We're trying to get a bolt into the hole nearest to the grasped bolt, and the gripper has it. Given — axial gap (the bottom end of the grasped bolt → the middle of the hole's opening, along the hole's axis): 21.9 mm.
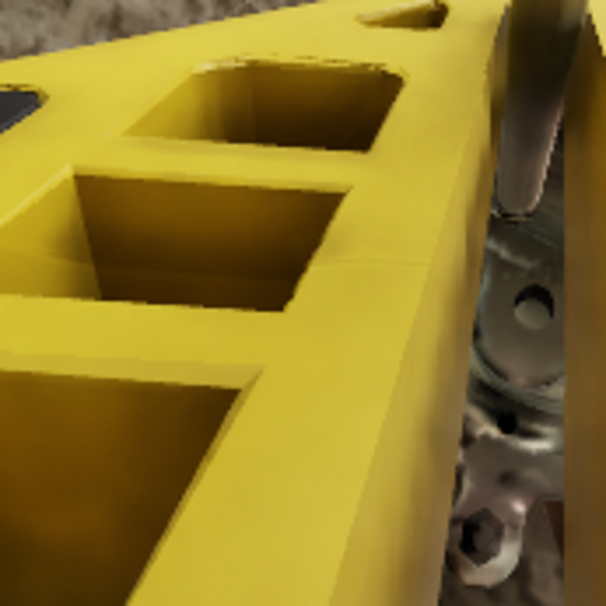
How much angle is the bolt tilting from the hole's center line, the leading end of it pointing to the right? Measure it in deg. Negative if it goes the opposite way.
-1
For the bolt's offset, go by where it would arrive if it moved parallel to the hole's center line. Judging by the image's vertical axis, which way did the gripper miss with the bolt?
Up
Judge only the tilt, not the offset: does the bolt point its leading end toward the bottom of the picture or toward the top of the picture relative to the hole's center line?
Up
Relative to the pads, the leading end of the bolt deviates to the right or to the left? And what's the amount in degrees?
0°
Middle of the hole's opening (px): [534, 306]
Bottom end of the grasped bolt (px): [516, 205]
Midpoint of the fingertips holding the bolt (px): [540, 43]
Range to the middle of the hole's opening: 14.5 cm
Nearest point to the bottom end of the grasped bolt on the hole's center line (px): [541, 271]
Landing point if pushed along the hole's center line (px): [512, 247]
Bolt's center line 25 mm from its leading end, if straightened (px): [522, 138]
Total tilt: 5°
